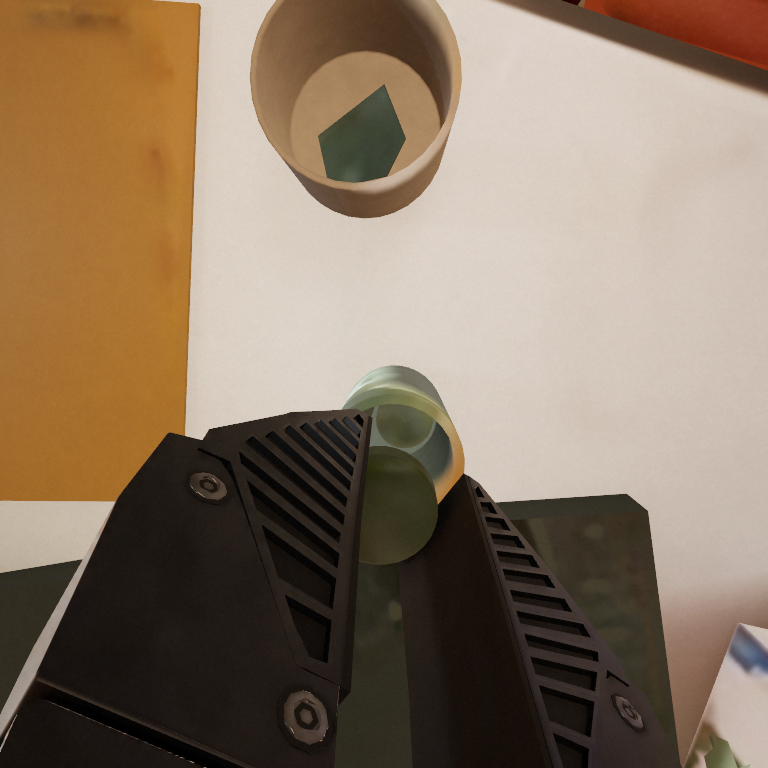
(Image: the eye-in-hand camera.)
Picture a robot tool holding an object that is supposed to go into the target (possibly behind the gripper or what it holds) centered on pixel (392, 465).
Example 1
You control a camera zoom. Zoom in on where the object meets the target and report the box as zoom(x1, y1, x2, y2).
zoom(220, 320, 490, 590)
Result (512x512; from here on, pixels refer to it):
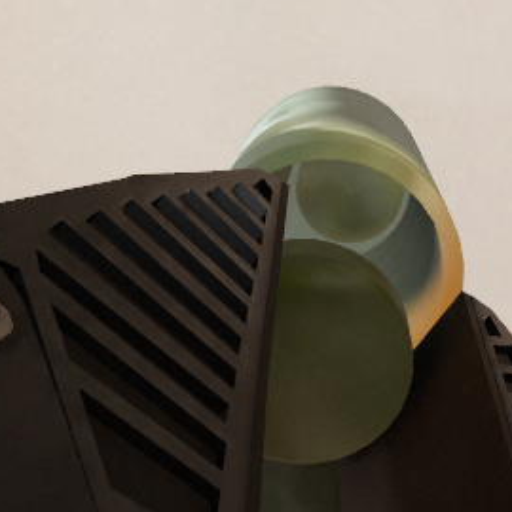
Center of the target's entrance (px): x=327, y=275
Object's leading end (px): x=303, y=339
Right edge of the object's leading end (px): x=409, y=345
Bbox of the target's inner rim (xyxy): [209, 159, 444, 386]
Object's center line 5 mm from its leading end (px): x=302, y=356
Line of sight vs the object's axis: 24 degrees
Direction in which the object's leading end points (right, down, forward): [0.03, -0.18, 0.98]
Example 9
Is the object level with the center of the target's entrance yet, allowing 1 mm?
No
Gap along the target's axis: 16 mm
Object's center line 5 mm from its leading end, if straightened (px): x=302, y=355
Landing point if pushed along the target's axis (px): x=307, y=295
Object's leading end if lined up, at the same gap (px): x=326, y=316
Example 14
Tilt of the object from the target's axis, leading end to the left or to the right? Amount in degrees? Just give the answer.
0 degrees
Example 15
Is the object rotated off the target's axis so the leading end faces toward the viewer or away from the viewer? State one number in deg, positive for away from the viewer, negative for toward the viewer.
-2
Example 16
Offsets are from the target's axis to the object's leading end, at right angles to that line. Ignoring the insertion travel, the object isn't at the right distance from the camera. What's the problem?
It's too far from the camera.
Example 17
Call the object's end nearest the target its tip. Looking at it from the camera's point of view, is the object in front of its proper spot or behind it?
behind
